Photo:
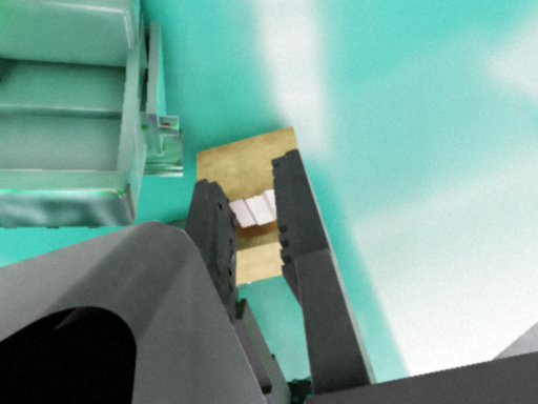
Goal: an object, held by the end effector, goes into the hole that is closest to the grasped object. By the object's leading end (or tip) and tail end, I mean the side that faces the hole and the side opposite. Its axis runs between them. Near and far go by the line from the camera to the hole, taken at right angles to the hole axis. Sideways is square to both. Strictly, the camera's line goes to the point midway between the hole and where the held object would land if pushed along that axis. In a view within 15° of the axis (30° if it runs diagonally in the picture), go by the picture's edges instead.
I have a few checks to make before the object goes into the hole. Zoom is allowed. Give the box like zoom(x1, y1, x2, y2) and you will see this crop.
zoom(180, 150, 360, 330)
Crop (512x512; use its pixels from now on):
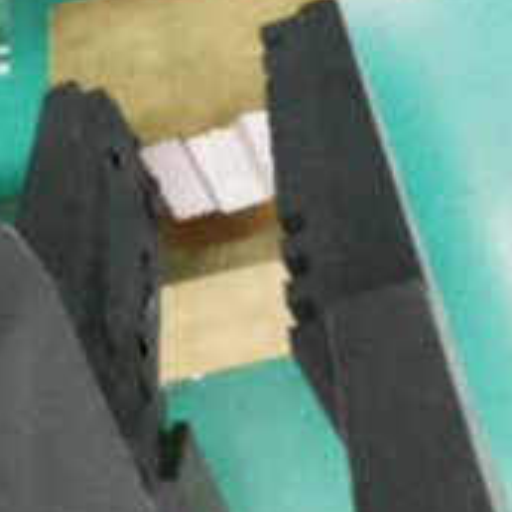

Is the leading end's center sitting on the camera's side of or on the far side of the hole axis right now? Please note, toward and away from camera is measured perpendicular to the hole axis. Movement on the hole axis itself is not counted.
camera's side

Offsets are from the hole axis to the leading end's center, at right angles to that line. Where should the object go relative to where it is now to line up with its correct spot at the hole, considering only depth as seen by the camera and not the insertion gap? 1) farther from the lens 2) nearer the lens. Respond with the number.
1

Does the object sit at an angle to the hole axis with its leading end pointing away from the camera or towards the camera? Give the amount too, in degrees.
towards, 14°
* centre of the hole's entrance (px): (223, 210)
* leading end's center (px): (253, 193)
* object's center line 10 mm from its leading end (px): (216, 122)
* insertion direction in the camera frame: [0.25, 0.56, 0.79]
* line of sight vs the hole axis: 35°
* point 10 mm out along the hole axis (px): (198, 162)
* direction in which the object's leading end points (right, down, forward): [0.34, 0.70, 0.63]
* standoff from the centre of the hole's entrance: 12 mm
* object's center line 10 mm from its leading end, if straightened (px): (226, 137)
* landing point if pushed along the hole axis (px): (281, 253)
